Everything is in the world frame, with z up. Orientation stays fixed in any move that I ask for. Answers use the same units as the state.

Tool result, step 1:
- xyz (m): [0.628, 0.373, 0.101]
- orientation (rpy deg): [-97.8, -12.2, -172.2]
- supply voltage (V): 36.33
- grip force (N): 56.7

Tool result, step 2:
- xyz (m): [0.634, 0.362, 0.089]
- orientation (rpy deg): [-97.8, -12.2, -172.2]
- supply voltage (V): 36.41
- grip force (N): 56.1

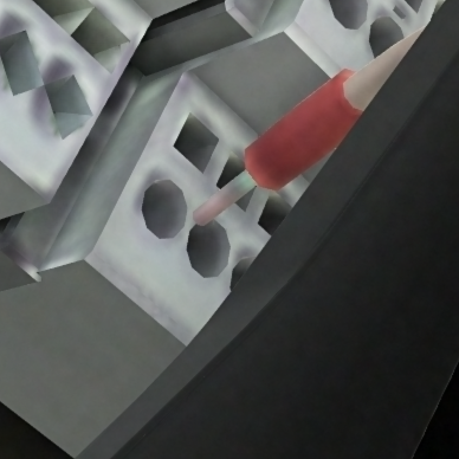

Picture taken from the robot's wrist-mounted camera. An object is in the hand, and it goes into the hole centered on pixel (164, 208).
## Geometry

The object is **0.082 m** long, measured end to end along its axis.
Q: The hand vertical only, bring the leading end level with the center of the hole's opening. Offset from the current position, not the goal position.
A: [0.000, 0.000, -0.010]
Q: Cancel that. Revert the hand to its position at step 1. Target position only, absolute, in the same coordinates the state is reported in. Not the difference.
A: [0.628, 0.373, 0.101]
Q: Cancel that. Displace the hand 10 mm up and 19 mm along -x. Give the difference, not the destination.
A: [-0.019, 0.000, 0.010]
